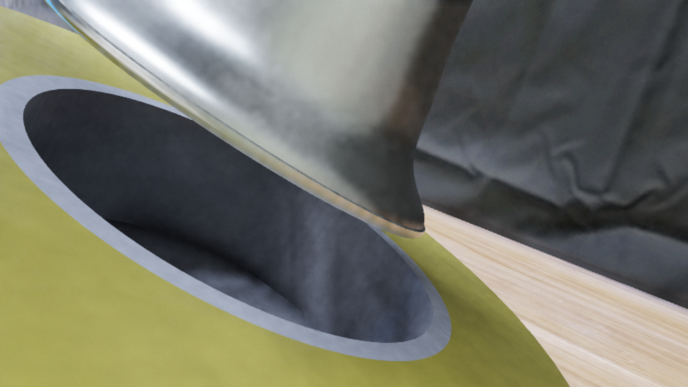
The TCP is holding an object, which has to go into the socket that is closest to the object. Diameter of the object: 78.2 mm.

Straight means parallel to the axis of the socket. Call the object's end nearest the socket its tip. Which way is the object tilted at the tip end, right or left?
Left
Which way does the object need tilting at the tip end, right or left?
Right
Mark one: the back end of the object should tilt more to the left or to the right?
left
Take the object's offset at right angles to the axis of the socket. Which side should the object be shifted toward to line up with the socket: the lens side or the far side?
the lens side
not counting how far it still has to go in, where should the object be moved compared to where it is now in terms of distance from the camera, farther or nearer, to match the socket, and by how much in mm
nearer, 2.6 mm
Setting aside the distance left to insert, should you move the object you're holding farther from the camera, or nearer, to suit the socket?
Nearer
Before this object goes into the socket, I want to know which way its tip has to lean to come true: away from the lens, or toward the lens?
Away from the lens
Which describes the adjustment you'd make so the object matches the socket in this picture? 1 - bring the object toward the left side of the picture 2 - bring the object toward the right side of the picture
2
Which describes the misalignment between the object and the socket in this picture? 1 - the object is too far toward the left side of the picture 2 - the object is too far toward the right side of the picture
1
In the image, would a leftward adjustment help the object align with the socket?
No
